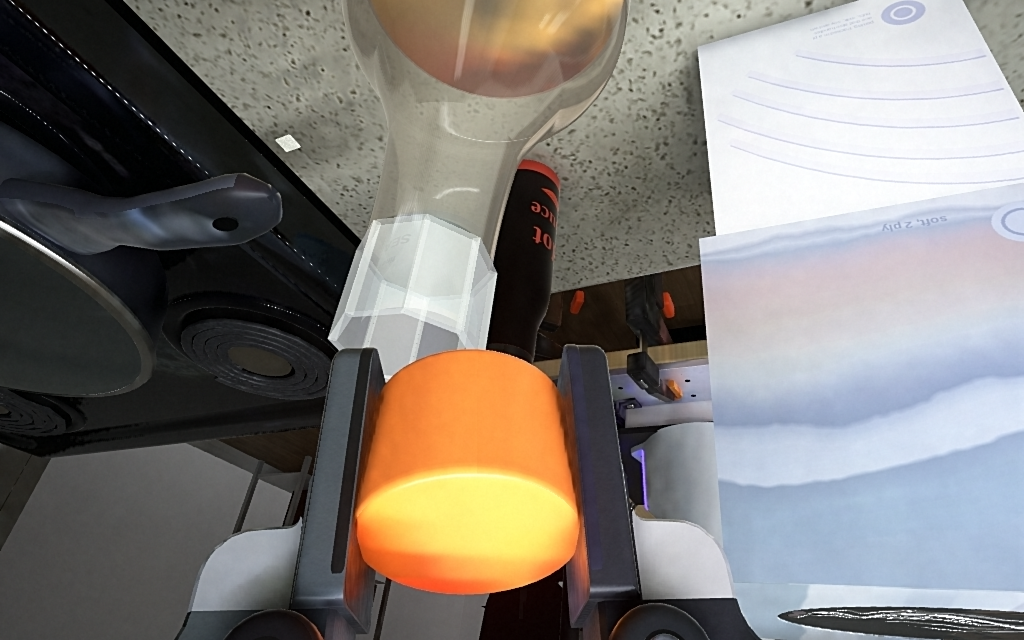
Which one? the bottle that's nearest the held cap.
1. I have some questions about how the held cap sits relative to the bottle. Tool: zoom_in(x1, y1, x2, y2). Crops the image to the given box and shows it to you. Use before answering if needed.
zoom_in(290, 110, 820, 640)
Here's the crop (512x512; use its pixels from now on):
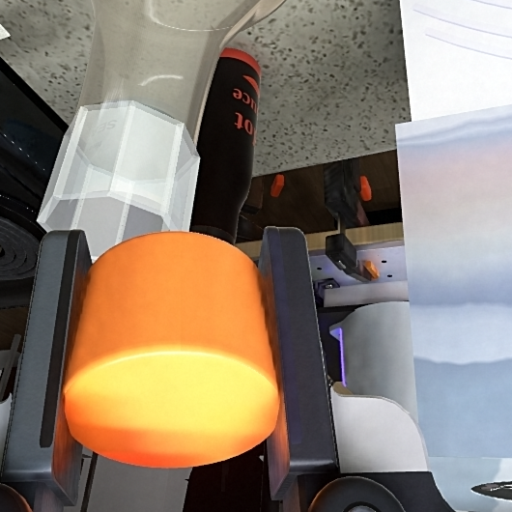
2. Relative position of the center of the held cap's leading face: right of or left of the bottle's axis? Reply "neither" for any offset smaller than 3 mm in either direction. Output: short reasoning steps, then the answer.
Leading end at (174, 293), bottle at (112, 232)
Gap along the axis ≈ 7.8 mm
Pushed straight on, it lands at (181, 253)
Its miss has a component of 71.7 px right
Scale that way ≈ 5.79 px/mm
Offset = 71.7 / 5.79 = 12.4 mm
Answer: right
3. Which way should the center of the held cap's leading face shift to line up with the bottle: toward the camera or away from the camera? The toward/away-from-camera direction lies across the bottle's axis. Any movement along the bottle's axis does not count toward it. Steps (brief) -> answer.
Leading end at (174, 293), bottle at (112, 232)
Gap along the axis ≈ 7.8 mm
Pushed straight on, it lands at (181, 253)
Its miss has a component of 7.4 px away from the camera
Scale that way ≈ 2.72 px/mm
Offset = 7.4 / 2.72 = 2.7 mm
Answer: toward
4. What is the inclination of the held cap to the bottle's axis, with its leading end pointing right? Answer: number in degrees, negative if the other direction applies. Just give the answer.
-5
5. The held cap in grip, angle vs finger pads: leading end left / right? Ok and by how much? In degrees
0°
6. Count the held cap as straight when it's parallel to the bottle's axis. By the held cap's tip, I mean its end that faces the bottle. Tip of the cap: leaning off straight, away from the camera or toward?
Away
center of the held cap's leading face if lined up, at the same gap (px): (102, 274)
